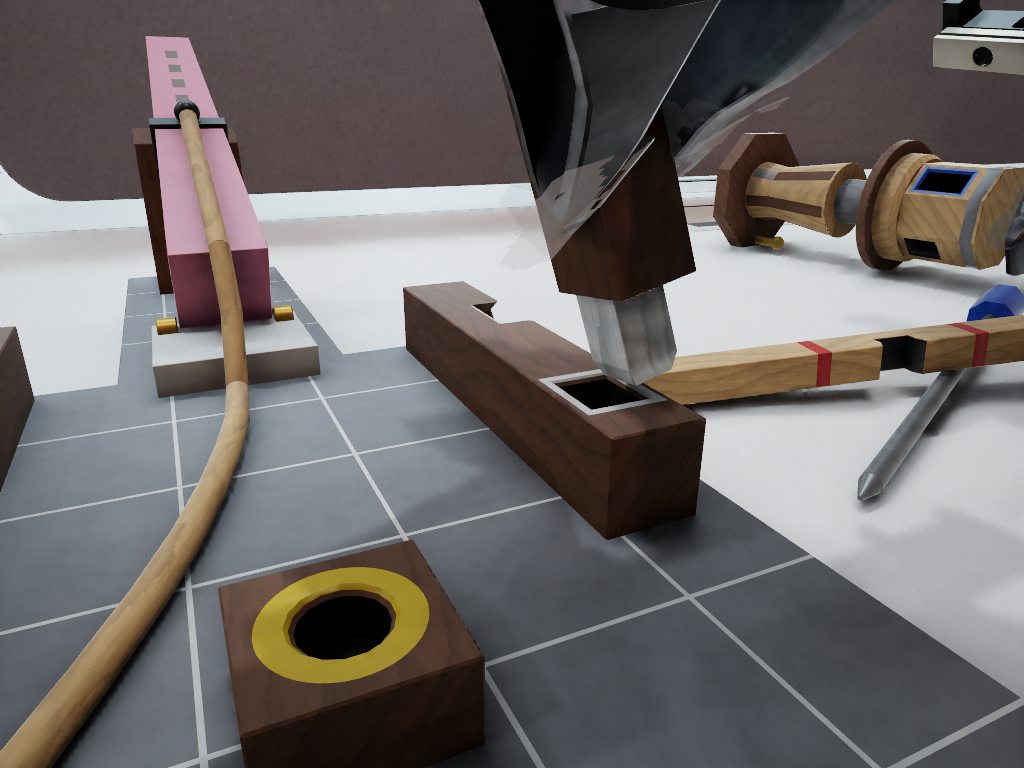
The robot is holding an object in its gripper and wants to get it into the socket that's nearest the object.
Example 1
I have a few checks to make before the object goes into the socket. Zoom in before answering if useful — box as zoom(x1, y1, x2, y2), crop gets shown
zoom(420, 190, 790, 560)
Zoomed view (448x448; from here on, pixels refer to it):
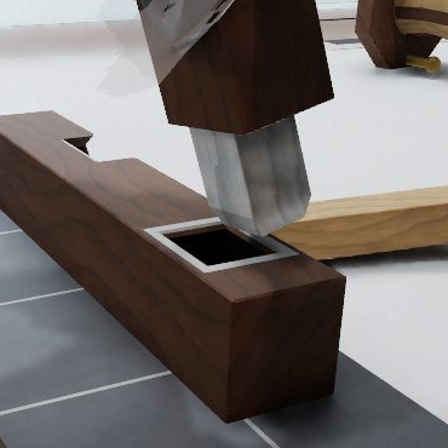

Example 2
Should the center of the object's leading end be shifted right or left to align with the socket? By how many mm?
6 mm left

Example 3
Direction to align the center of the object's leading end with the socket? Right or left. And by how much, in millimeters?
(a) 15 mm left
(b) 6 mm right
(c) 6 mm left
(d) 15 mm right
c

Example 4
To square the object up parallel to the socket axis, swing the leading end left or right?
left

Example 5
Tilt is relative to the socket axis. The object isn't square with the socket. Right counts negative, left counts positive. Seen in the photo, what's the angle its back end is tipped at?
16.1°

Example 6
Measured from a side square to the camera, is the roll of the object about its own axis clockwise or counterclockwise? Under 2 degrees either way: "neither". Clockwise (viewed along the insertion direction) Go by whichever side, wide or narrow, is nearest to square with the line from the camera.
counterclockwise

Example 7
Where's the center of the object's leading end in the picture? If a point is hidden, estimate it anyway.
(263, 221)

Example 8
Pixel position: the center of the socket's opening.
(218, 241)

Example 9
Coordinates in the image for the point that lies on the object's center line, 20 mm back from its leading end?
(232, 88)

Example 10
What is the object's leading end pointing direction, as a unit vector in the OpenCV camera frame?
[0.27, 0.91, 0.32]

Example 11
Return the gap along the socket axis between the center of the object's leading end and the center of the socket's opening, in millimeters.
3

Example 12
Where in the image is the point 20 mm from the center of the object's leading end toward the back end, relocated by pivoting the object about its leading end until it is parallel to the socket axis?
(273, 83)

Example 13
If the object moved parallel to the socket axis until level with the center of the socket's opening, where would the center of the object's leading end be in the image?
(262, 242)
